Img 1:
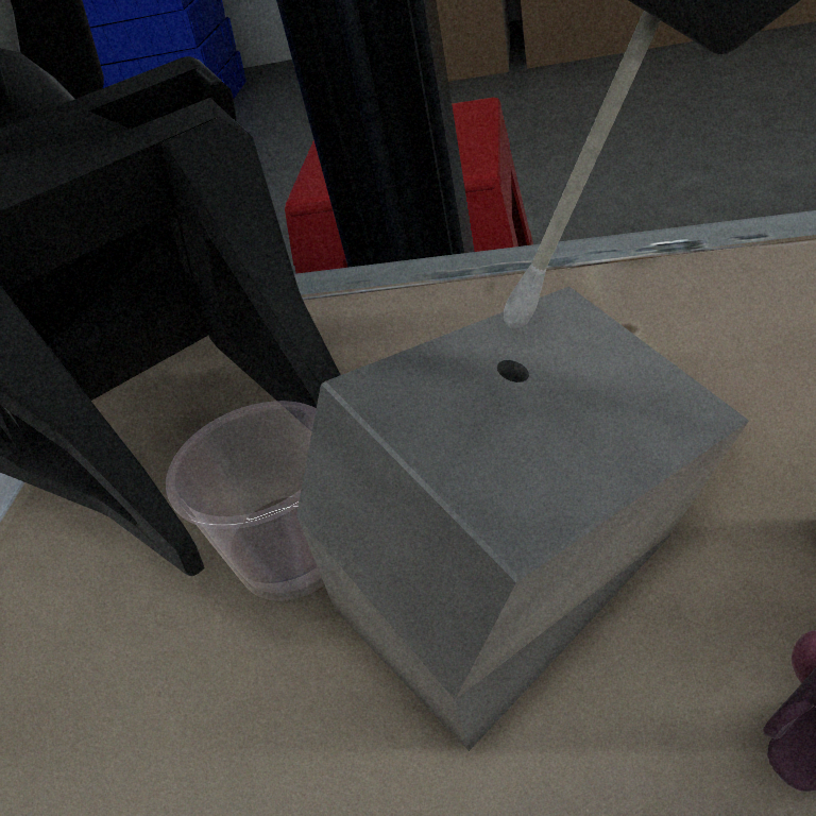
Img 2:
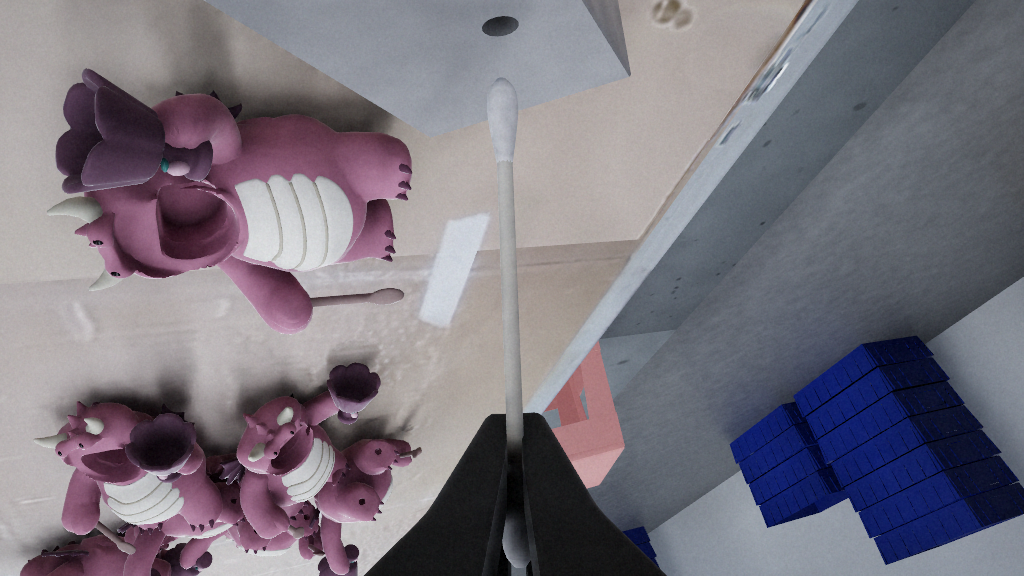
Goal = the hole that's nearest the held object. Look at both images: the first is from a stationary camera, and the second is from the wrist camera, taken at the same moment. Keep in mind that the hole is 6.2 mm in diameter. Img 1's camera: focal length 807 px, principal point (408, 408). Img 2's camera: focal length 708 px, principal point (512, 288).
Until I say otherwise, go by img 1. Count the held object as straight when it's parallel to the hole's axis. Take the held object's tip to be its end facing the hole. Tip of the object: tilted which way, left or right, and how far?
3° to the left

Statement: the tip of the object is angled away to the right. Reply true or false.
false

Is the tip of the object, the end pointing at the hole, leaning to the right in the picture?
No

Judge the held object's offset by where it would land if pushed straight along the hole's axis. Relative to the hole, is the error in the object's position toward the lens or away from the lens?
Toward the lens

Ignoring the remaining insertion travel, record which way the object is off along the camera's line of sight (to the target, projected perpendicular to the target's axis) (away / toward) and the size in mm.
Toward, 4 mm

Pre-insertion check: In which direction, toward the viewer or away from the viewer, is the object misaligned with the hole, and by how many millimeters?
Toward the viewer, 4 mm

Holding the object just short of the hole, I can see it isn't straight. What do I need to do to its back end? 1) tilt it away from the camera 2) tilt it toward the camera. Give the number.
1

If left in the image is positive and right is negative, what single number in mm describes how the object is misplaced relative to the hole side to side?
+3 mm

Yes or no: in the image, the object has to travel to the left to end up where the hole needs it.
No
